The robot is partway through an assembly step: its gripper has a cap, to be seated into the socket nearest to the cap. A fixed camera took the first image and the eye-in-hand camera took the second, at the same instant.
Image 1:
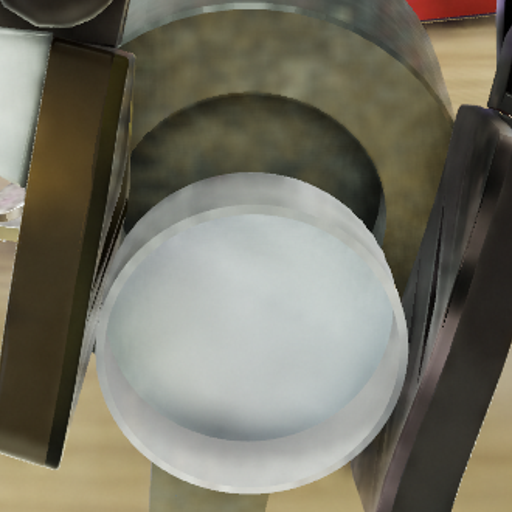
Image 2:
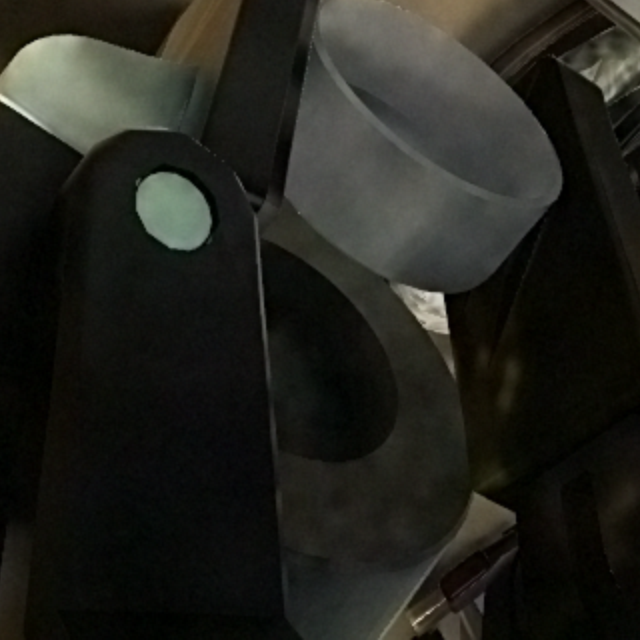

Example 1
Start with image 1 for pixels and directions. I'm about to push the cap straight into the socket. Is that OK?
No. Swing the cap's rear end 7° further from the camera, pivoting on its leading end. Then push it straight in.
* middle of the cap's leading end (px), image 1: (249, 307)
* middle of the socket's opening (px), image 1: (249, 220)
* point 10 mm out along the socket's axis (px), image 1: (250, 263)
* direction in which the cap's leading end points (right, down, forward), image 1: [-0.04, -0.33, 0.94]
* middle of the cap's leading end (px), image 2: (371, 177)
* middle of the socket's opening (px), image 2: (273, 329)
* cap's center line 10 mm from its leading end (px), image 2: (429, 100)
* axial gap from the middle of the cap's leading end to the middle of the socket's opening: 19 mm
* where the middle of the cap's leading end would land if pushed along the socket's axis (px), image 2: (273, 328)
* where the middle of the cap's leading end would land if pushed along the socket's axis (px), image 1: (247, 222)
